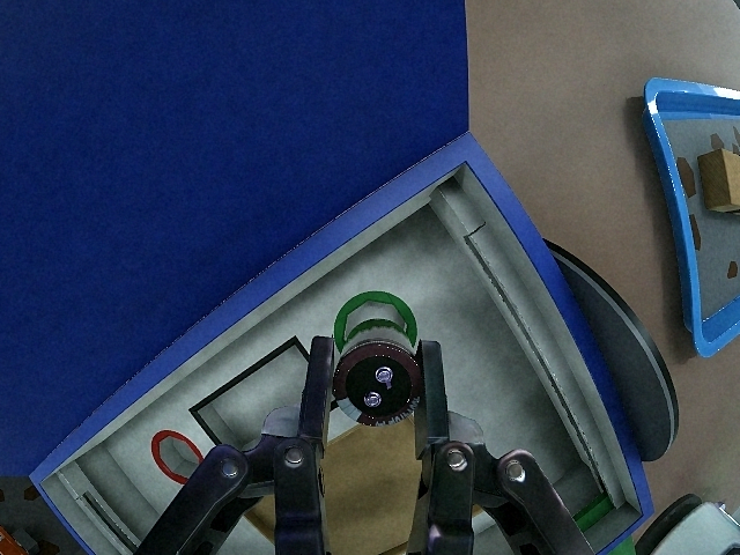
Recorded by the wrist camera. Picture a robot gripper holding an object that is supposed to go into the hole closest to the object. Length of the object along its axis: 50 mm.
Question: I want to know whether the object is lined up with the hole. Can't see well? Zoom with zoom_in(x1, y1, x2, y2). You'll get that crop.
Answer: zoom_in(320, 260, 470, 410)
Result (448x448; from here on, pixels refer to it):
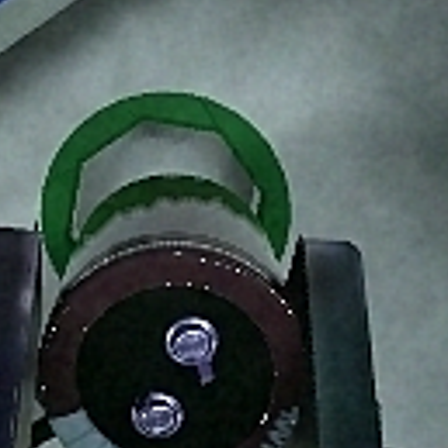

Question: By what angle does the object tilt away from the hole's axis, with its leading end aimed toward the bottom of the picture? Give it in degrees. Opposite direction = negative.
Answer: -2.2

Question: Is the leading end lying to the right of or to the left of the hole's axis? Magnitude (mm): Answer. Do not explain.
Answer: Right, 0.6 mm

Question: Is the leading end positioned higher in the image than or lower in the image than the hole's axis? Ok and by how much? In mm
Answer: Lower, 4.0 mm

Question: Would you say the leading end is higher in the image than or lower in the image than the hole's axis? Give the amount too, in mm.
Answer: Lower, 4.0 mm

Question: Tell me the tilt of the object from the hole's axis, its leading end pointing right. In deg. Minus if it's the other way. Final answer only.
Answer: +1.4

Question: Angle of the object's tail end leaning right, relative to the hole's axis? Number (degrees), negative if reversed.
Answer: -1.4
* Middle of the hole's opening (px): (165, 215)
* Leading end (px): (172, 268)
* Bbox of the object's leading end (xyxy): [73, 172, 271, 359]
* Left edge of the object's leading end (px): (73, 267)
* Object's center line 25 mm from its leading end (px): (173, 320)
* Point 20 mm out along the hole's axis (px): (168, 239)
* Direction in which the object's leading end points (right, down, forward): [0.02, -0.06, 1.00]
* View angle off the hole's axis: 10.9°
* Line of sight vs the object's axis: 15.9°

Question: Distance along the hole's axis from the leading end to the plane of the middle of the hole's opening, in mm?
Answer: Can't tell exactly from nearly end-on: roughly 19 to 37 mm. A side view would settle it.
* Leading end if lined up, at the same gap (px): (168, 243)
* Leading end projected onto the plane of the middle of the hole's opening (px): (168, 237)
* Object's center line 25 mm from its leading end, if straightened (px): (178, 313)
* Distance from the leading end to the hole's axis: 4.0 mm
